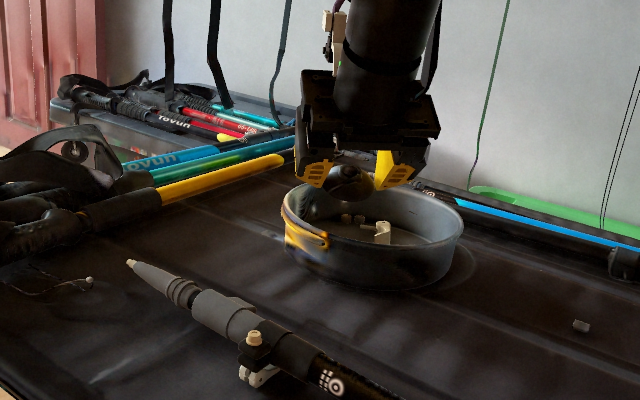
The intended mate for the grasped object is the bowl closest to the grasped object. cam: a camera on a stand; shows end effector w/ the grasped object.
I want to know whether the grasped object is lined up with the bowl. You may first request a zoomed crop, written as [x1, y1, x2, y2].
[210, 60, 550, 400]
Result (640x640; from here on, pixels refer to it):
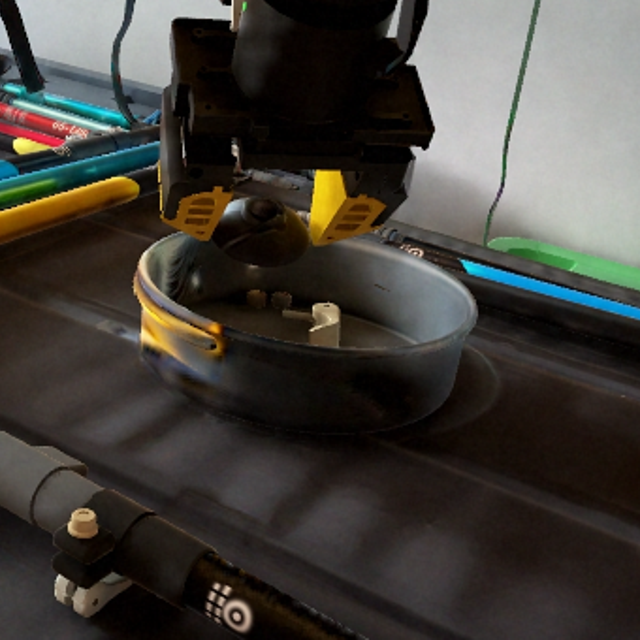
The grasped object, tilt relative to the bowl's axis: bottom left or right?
left
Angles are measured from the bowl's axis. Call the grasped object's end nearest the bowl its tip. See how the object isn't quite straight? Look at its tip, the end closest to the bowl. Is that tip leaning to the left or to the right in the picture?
Left
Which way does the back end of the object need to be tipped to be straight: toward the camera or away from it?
The back end needs to be tipped away from the camera.
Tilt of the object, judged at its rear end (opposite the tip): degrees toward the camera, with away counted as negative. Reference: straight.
20.4°
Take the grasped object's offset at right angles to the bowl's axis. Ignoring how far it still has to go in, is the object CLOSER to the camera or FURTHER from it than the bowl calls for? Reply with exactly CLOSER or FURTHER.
FURTHER
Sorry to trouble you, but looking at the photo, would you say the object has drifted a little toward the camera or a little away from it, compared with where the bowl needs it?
away
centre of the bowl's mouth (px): [307, 278]
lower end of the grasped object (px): [259, 234]
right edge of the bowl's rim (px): [469, 300]
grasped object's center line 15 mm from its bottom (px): [264, 209]
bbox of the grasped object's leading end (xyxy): [209, 202, 309, 267]
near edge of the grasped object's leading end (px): [253, 266]
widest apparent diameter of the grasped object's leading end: 101 px
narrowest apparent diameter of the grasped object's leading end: 63 px
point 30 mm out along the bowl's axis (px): [316, 216]
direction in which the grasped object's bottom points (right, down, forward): [-0.13, 0.75, 0.65]
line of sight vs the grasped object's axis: 51.2°
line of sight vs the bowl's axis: 69.7°
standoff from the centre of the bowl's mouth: 1.2 cm
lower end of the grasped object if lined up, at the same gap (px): [310, 253]
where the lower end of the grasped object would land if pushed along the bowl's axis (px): [256, 258]
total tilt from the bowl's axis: 20.8°
